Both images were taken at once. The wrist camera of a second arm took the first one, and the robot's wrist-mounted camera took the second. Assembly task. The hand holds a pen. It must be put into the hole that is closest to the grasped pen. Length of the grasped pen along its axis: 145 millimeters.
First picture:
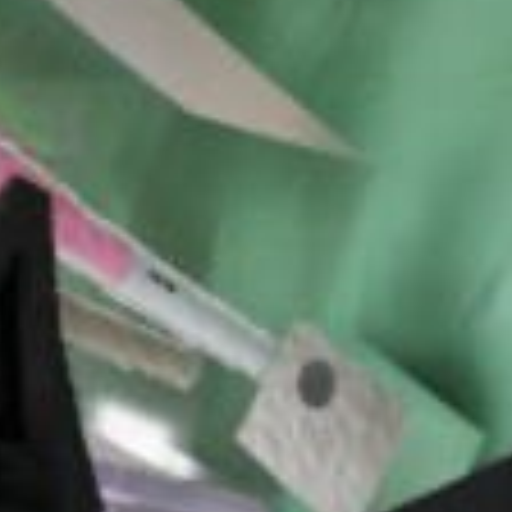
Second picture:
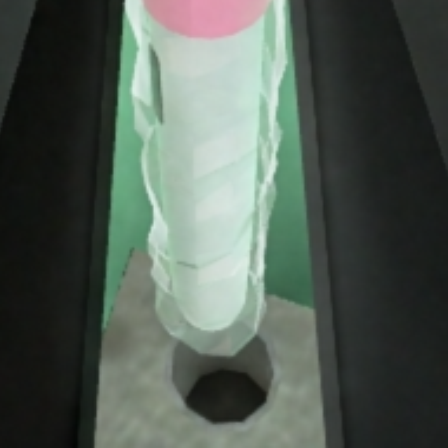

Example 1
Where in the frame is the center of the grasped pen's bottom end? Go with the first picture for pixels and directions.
[264, 358]
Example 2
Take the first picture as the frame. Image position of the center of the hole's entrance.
[316, 383]
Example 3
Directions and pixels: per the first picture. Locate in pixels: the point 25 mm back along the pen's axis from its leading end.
[222, 332]
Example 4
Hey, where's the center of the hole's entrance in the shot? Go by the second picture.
[221, 368]
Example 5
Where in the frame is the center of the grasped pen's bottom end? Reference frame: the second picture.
[210, 303]
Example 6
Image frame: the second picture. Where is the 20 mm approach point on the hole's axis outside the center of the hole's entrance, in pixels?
[217, 337]
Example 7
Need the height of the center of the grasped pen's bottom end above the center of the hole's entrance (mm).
31.9 mm
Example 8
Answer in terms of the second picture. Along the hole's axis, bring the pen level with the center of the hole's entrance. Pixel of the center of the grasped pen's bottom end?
[218, 358]
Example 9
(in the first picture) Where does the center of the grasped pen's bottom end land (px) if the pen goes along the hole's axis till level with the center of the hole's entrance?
[316, 378]
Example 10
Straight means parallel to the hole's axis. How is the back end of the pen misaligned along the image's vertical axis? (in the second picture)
Tilted up
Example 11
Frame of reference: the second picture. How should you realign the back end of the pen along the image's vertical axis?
Tilt it down
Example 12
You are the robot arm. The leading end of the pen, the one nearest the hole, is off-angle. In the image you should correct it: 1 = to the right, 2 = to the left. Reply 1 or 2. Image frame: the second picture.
1
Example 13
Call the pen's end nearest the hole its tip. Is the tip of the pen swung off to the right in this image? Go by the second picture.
No.
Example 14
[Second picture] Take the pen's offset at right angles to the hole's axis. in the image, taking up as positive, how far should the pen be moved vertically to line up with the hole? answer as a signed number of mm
-1.8 mm
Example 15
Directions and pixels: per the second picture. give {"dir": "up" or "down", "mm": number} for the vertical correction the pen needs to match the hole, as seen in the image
{"dir": "down", "mm": 1.8}
